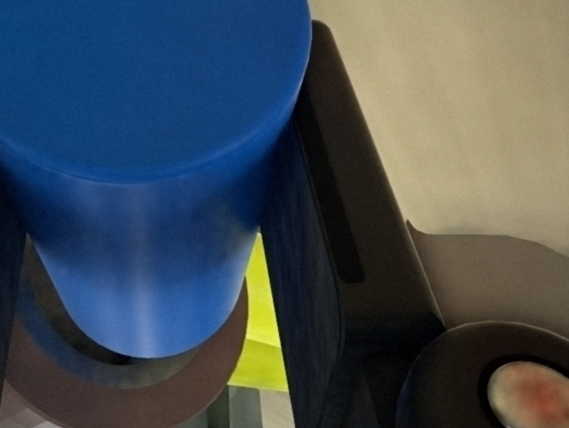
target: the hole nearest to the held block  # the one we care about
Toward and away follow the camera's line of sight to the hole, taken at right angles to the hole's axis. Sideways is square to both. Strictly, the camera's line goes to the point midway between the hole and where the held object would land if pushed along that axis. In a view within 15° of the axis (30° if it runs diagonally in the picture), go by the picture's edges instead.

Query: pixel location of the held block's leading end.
(149, 265)

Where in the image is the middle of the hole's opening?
(117, 272)

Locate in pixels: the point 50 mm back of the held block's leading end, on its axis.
(133, 87)

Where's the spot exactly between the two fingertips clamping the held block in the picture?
(137, 100)

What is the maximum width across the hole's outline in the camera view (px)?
184 px

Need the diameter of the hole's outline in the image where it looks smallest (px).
158 px

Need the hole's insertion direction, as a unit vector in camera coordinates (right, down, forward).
[-0.42, 0.42, 0.80]

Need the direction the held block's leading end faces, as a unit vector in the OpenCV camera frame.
[0.05, 0.45, 0.89]

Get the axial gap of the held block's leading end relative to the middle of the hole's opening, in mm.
11.1 mm

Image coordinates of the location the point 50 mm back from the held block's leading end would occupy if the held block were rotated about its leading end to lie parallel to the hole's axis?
(369, 106)

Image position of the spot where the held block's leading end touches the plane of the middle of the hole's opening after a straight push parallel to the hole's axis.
(120, 285)

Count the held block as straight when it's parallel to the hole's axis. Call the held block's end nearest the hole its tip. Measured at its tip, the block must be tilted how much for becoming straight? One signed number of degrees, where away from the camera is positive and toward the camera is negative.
-22°

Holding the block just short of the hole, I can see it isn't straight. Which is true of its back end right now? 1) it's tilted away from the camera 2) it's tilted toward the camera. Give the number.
2

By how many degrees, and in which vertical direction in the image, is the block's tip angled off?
17° down

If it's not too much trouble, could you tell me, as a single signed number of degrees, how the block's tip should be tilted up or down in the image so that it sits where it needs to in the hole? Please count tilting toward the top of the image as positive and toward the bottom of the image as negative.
+17°

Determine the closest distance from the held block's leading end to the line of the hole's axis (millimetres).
2.3 mm
